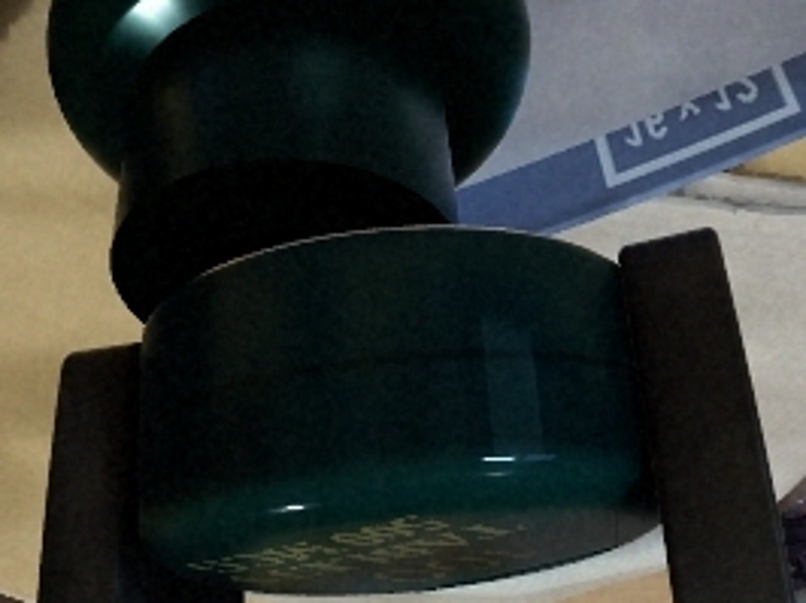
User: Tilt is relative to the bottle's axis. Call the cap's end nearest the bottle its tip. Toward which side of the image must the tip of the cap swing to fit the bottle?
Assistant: Right
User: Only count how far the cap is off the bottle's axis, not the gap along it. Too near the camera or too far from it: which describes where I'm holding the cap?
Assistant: Too near the camera.
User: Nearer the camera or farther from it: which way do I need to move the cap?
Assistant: Farther from it.
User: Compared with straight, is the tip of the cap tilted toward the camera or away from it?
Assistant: The tip is tilted 11° toward the camera.
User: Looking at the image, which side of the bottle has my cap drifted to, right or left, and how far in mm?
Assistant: Right, 8.6 mm
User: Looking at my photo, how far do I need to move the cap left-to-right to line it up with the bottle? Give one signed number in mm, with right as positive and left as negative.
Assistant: -8.6 mm
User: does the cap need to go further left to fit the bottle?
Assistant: yes
